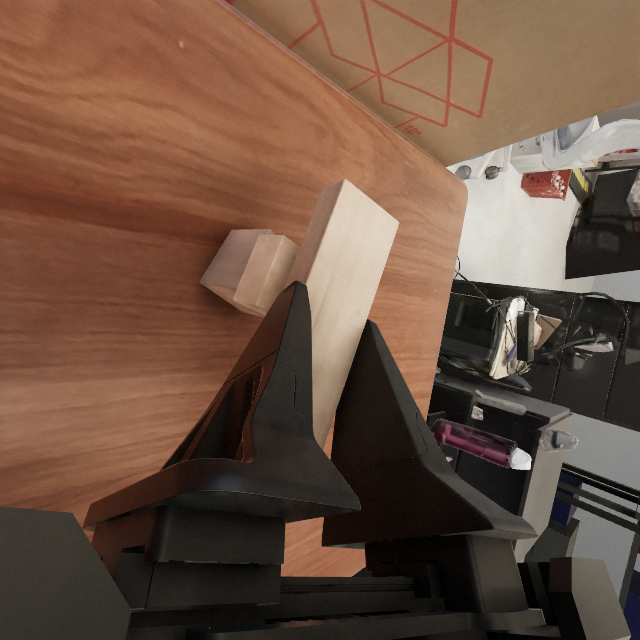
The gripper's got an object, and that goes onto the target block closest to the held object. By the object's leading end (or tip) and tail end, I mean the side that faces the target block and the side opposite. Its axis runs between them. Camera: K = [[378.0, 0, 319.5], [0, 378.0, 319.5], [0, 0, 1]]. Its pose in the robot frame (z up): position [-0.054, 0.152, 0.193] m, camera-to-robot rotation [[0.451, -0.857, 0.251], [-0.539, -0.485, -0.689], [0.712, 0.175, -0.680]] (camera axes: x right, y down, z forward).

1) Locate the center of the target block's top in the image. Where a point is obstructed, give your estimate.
[296, 285]

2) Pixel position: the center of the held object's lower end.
[311, 314]

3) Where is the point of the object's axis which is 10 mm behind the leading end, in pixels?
[326, 315]

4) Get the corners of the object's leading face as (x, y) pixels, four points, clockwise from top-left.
[321, 188], [374, 228], [300, 441], [230, 423]

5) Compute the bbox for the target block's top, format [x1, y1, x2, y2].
[254, 233, 331, 331]

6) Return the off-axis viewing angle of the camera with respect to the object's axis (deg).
33

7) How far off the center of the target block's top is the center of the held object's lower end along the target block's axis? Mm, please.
11.4 mm

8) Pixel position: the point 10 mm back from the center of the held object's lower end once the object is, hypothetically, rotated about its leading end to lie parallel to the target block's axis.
[330, 319]

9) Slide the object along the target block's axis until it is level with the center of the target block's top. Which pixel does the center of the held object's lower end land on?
[290, 309]

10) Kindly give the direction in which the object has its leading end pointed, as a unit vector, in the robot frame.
[-0.01, -0.24, -0.97]

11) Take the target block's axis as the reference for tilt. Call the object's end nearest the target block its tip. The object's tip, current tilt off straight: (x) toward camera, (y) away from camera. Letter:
y

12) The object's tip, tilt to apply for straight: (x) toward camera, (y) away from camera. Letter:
x

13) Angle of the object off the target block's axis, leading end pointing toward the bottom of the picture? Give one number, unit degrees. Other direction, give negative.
6

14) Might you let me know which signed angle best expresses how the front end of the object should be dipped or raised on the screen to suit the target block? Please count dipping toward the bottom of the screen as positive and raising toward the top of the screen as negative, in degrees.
-6°

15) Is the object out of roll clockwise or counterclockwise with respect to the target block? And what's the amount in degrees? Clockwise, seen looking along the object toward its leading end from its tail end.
1° clockwise

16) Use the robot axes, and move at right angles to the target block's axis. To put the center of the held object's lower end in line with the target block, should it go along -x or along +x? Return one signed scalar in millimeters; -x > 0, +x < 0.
-9.1

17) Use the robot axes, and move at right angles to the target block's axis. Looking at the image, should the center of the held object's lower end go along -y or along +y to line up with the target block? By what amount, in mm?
3.6 mm +y

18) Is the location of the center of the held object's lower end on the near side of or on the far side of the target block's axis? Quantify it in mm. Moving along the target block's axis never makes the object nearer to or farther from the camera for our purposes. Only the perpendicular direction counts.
0.3 mm to the near side

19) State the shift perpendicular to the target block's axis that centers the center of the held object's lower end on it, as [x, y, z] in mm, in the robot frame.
[9.1, 3.6, 0.0]

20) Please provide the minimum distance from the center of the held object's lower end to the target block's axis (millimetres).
9.8
